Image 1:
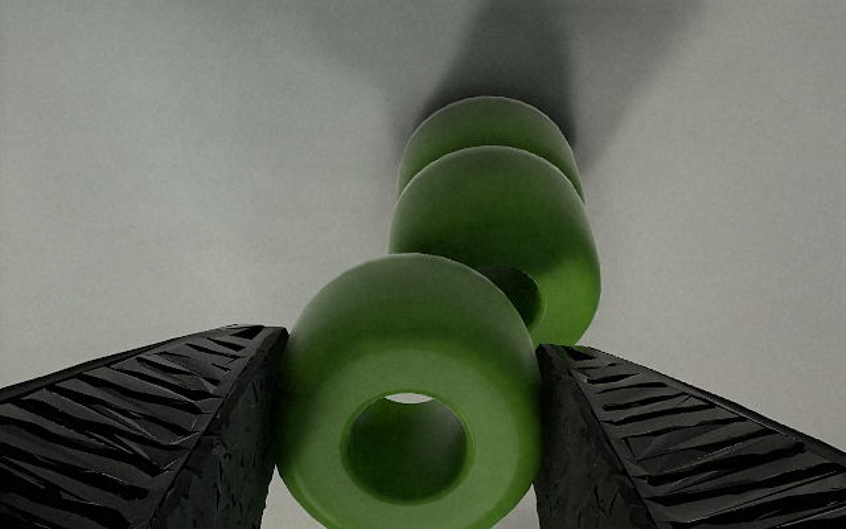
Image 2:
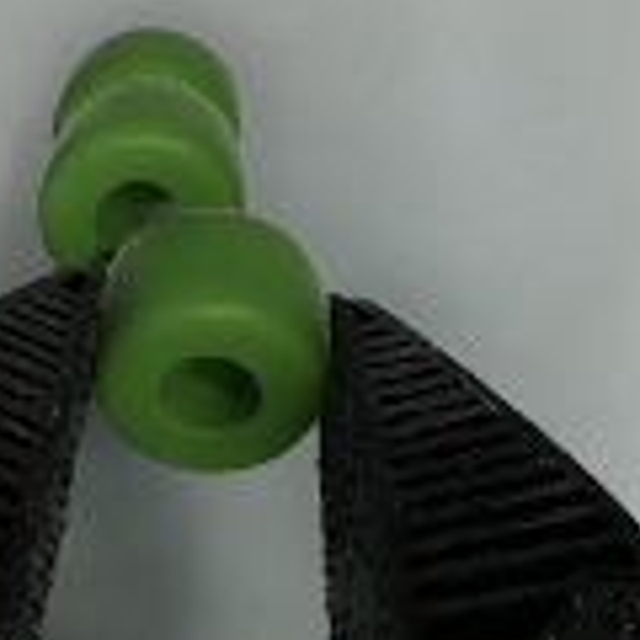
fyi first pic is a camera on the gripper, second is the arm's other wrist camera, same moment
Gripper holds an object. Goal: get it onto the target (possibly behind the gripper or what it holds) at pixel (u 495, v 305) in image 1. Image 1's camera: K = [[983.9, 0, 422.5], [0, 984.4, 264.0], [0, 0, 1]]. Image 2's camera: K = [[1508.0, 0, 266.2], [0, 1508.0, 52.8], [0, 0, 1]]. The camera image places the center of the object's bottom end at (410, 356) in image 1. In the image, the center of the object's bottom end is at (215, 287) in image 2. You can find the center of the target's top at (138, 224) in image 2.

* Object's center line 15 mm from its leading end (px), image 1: (408, 426)
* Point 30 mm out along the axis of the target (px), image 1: (514, 485)
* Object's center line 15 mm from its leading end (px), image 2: (210, 372)
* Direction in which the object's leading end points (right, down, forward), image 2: [0.01, -0.52, 0.85]
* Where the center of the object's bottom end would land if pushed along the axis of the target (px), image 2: (218, 243)
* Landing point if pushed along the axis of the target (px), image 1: (411, 292)
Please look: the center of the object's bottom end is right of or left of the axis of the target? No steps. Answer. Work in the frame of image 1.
Left
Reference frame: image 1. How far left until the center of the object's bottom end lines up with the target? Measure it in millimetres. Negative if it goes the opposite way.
-10.5
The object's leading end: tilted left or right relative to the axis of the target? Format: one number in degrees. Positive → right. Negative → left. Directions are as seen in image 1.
0
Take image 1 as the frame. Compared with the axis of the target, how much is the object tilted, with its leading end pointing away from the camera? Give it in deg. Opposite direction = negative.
+13
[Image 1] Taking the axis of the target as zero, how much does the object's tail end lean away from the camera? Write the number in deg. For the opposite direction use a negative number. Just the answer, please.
-13
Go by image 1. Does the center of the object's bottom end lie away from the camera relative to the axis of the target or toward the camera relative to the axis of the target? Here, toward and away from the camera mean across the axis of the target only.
Toward
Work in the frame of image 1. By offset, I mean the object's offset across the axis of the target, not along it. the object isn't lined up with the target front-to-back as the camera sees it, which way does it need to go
back, away from the camera
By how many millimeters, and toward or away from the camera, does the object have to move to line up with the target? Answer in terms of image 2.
1.4 mm toward the camera.
